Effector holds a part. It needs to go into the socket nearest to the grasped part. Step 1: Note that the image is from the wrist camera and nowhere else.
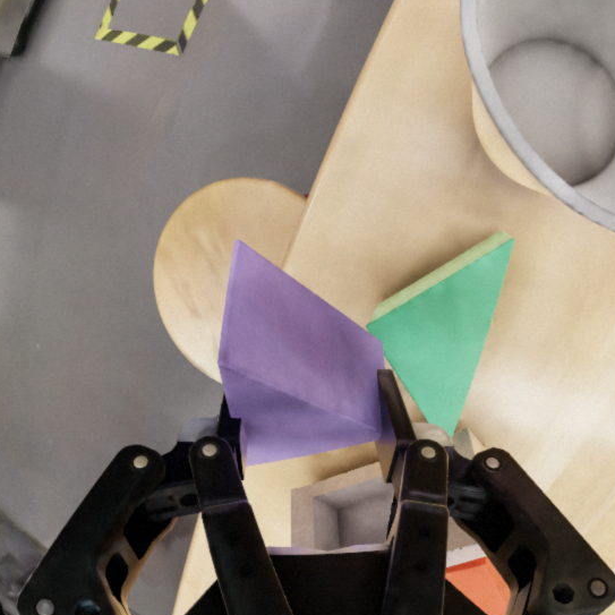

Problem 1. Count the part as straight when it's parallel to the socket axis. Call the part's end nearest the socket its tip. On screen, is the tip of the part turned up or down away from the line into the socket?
up

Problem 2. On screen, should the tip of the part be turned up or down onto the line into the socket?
down

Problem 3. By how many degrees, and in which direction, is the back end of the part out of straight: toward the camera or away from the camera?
5°, toward the camera

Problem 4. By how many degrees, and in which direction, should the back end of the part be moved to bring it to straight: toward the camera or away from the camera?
5°, away from the camera

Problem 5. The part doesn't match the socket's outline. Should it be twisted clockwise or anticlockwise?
anticlockwise

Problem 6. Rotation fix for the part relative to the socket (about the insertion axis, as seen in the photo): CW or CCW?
CCW

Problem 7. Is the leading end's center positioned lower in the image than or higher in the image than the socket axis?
higher
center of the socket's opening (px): (372, 512)
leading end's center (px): (308, 410)
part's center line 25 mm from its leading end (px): (264, 392)
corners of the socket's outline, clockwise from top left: (312, 497), (432, 457), (446, 528), (314, 560)
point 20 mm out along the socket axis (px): (351, 502)
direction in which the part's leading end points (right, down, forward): [0.57, 0.44, 0.69]
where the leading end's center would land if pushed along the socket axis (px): (395, 472)
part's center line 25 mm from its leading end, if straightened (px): (268, 379)
